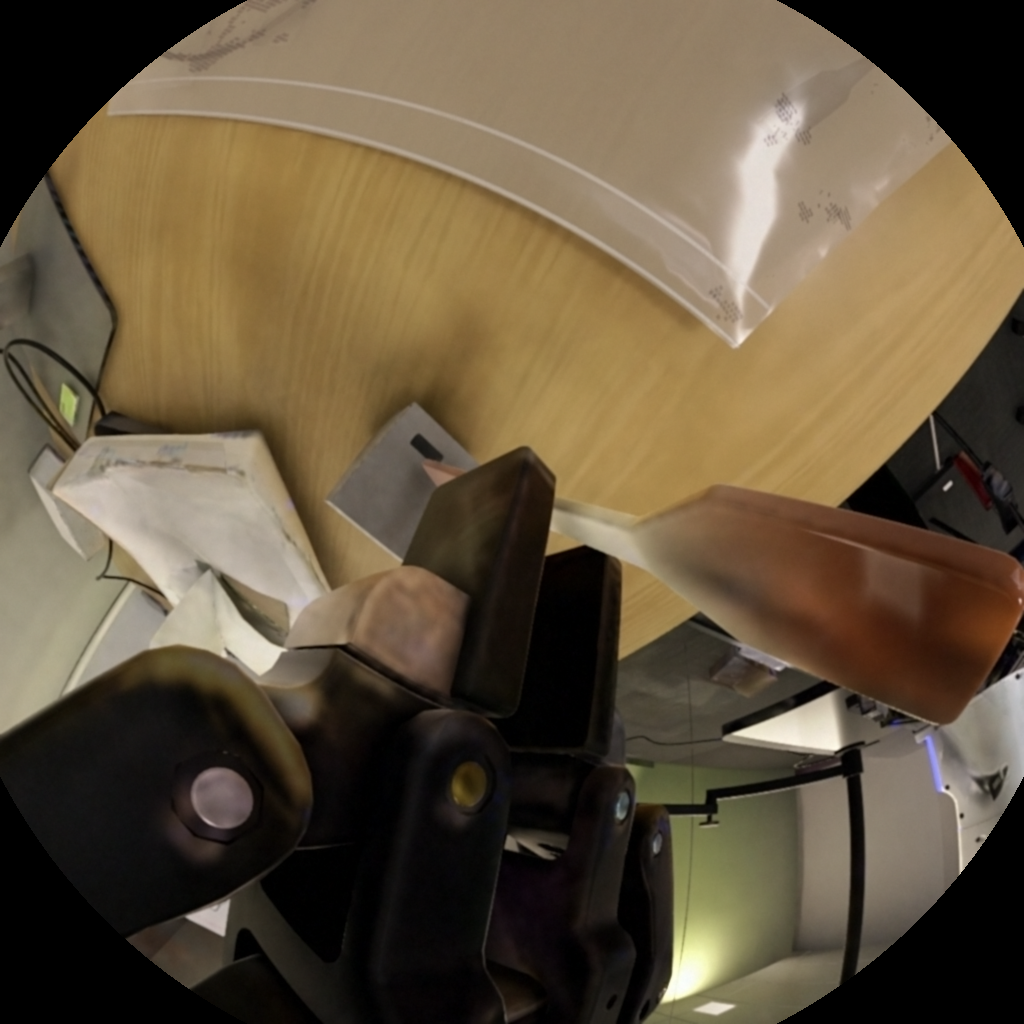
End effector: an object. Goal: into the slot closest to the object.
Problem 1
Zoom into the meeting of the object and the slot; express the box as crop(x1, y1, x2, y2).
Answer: crop(350, 420, 500, 570)
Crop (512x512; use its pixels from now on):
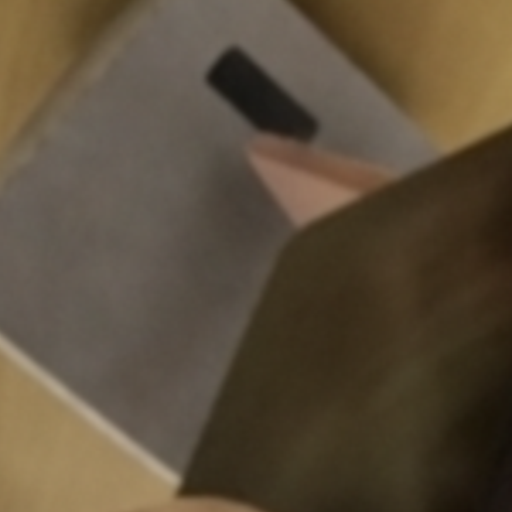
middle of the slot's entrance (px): [263, 102]
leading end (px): [280, 181]
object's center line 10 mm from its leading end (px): [307, 190]
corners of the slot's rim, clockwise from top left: [232, 40], [323, 126], [293, 163], [200, 78]
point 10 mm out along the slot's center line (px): [293, 92]
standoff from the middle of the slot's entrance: 8.1 mm
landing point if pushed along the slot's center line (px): [256, 185]
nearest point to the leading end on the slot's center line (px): [287, 94]
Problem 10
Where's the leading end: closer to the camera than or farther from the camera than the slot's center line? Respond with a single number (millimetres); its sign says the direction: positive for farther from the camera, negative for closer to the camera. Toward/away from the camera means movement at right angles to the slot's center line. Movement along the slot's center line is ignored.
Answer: -2.9
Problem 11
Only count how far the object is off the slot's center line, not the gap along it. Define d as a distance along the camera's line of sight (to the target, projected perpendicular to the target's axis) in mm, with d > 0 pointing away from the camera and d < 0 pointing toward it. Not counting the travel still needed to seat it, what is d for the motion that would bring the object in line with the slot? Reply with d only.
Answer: 2.9
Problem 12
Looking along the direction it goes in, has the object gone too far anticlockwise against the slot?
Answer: No
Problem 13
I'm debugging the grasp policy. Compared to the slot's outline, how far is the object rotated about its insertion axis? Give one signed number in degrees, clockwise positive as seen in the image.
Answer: 11°
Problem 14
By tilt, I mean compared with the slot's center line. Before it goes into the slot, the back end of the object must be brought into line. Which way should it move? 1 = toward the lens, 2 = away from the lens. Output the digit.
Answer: 2
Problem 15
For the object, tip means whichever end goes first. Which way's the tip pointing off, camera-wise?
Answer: Away from the camera.
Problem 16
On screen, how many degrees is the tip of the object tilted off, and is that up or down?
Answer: 7°, up
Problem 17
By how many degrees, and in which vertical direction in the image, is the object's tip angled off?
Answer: 7° up
